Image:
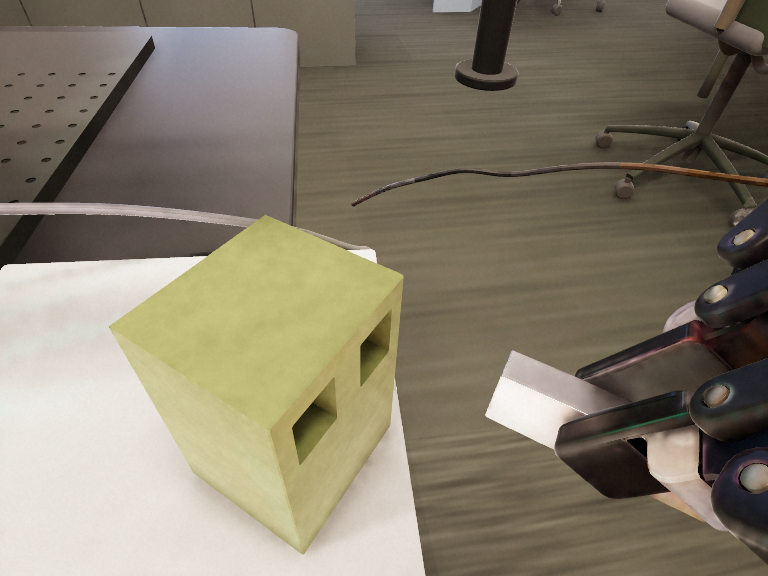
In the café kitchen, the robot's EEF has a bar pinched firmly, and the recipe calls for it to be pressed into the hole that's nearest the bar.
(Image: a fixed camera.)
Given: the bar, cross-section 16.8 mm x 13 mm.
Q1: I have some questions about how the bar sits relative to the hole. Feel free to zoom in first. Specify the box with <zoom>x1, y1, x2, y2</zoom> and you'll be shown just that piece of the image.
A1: <zoom>200, 220, 540, 560</zoom>
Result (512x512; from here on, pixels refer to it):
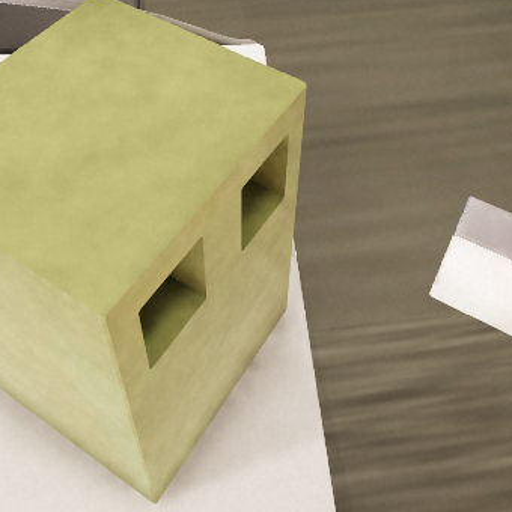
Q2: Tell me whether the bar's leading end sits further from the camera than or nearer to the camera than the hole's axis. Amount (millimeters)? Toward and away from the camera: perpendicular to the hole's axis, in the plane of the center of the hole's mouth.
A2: further, 7.2 mm
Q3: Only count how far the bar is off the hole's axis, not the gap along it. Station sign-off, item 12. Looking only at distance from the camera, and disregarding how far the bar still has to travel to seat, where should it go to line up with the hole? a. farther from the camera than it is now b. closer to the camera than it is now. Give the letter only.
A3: b
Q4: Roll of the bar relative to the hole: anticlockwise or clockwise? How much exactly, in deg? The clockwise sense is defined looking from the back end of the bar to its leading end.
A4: clockwise, 11°
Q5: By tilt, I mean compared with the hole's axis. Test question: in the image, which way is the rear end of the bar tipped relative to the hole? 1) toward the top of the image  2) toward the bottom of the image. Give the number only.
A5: 1
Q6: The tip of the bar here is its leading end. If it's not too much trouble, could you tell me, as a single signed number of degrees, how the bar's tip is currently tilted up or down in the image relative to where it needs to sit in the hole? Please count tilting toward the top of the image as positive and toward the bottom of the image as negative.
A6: -2°
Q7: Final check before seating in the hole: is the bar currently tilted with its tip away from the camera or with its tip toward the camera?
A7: It is tilted with its tip 3° toward the camera.
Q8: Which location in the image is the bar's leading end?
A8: [448, 245]
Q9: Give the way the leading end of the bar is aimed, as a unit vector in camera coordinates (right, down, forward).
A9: [-0.88, -0.38, 0.30]
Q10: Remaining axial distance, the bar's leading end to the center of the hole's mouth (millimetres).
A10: 35.1 mm
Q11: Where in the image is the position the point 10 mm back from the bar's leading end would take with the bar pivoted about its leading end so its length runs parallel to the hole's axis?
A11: [499, 269]
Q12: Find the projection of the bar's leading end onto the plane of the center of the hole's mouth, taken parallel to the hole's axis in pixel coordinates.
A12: [290, 167]
